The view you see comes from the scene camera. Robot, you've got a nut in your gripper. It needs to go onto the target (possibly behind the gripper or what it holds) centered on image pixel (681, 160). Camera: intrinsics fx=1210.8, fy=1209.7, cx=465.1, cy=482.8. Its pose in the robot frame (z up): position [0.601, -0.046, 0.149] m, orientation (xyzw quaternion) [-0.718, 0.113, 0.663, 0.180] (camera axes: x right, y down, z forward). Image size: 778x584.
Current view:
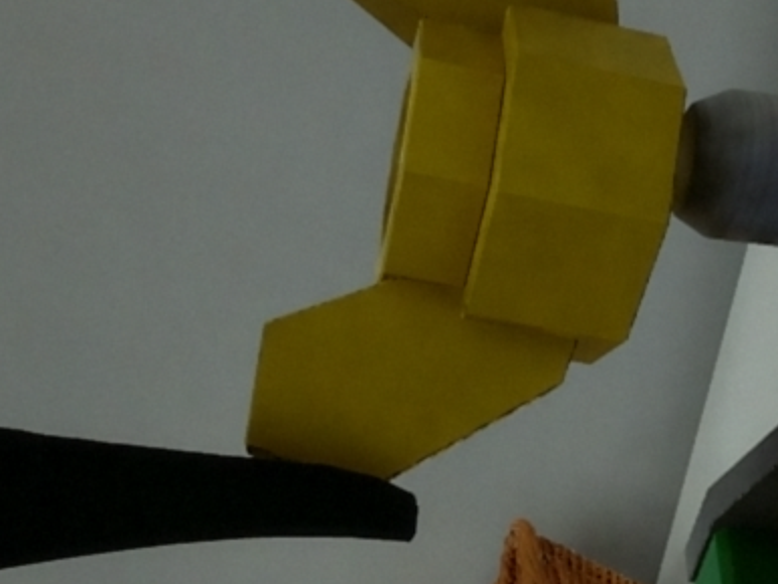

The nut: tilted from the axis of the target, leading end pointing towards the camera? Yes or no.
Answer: No
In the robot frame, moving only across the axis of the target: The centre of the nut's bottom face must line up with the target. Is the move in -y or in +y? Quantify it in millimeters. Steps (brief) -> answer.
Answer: Move down in the image ≈ -5.7 mm, along [-0.63, -0.78, 0.00]
Move away from the camera ≈ -3.3 mm, along [-0.78, 0.63, 0.00]
y: -5.7 × -0.78 + -3.3 × 0.63 = 2.4 mm
Answer: +y, 2.4 mm
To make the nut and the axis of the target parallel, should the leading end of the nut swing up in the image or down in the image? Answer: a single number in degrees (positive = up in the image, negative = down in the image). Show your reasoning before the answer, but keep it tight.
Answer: Leading end at [632, 208]
30 mm back along its center line: [368, 155]
If it were straight, that would be at [366, 175]
The difference has a component of 19.8 px up in the image
At about 9.36 px/mm, that's 19.8 / 9.36 = 2.1 mm
Its tail end leans asin(2.1 / 30) = 4° that way, so its leading end points down in the image
Answer: 4
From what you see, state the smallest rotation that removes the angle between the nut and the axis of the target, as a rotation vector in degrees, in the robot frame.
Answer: [1, -6, 0]
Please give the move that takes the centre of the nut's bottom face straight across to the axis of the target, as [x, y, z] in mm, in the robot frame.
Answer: [6.2, 2.4, 0.0]
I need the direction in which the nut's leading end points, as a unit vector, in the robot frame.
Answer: [-0.10, -0.01, -1.00]
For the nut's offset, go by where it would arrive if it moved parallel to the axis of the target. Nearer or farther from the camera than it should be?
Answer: farther
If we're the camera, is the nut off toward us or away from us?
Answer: away from us
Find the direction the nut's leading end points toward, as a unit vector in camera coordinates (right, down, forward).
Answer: [0.98, 0.16, 0.14]
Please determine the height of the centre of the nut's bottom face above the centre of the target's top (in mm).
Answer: 4.1 mm
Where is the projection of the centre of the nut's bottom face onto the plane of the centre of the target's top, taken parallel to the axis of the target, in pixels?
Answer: [667, 212]
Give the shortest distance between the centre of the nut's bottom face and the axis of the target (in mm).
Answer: 6.6 mm
